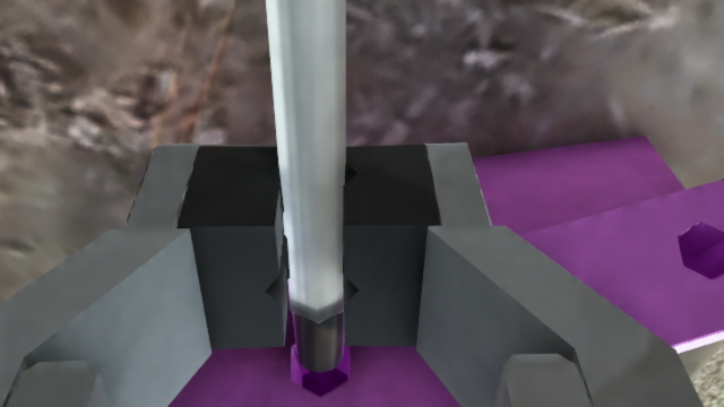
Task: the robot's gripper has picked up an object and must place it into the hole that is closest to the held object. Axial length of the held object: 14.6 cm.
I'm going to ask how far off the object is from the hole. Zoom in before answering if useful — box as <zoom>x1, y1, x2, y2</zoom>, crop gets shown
<zoom>150, 137, 420, 407</zoom>
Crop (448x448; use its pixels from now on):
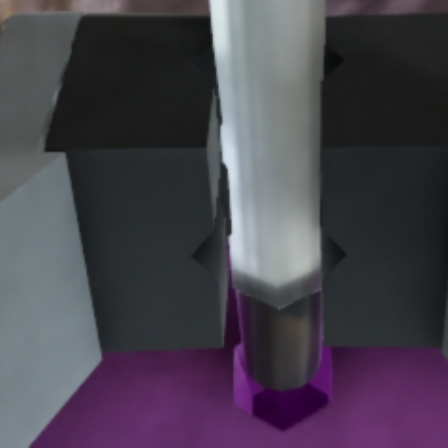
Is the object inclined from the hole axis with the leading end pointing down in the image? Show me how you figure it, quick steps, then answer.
Leading end at (283, 365)
30 mm back along its center line: (273, 108)
If it were straight, that would be at (269, 286)
The difference has a component of 192.0 px up in the image
At about 14.11 px/mm, that's 192.0 / 14.11 = 13.6 mm
Its rear end leans asin(13.6 / 30) = 27° that way, so its leading end points down in the image
=> yes
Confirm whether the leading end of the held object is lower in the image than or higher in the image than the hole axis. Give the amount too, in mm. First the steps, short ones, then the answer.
Leading end at (283, 365), hole at (282, 374)
Gap along the axis ≈ 3.6 mm
Pushed straight in, it lands at (284, 372)
Its miss has a component of 1.5 px up in the image
Scale that way ≈ 11.11 px/mm
Offset = 1.5 / 11.11 = 0.1 mm
=> 0.1 mm higher
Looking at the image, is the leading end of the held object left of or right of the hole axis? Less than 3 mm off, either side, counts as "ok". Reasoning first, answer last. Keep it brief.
Leading end at (283, 365), hole at (282, 374)
Gap along the axis ≈ 3.6 mm
Pushed straight in, it lands at (284, 372)
Its miss has a component of 1.3 px right
Scale that way ≈ 11.02 px/mm
Offset = 1.3 / 11.02 = 0.1 mm
=> ok
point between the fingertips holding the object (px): (275, 78)
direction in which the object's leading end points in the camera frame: [-0.02, 0.76, 0.66]
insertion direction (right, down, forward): [-0.03, 0.38, 0.93]
